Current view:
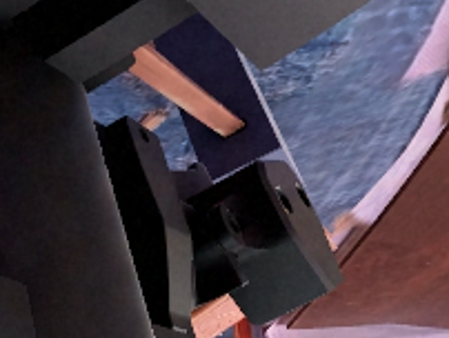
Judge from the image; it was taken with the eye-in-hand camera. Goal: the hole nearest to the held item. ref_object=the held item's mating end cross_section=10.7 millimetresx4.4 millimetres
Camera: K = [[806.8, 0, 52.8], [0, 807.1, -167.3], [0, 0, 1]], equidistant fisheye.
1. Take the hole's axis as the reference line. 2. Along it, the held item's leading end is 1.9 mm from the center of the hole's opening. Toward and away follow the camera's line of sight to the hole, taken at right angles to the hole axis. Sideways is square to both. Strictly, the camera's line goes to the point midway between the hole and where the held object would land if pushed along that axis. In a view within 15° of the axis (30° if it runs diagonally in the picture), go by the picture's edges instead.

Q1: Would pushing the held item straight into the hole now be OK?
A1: Not yet. Tilt the held item's back end 9.1° to the right and 2.1° away from the viewer, pivoting on its leading end. Shift the held item 0.002 m away from the viewer. Then push it straight in.
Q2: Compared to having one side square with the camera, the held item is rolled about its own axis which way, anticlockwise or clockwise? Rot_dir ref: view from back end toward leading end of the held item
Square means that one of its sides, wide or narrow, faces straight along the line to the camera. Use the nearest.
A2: Clockwise
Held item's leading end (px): [235, 130]
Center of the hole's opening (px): [233, 129]
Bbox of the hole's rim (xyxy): [220, 119, 246, 138]
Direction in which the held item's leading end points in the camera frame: [0.57, 0.59, 0.58]
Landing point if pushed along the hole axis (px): [236, 132]
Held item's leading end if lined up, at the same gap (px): [232, 127]
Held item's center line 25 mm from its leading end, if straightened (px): [217, 103]
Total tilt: 9.3°
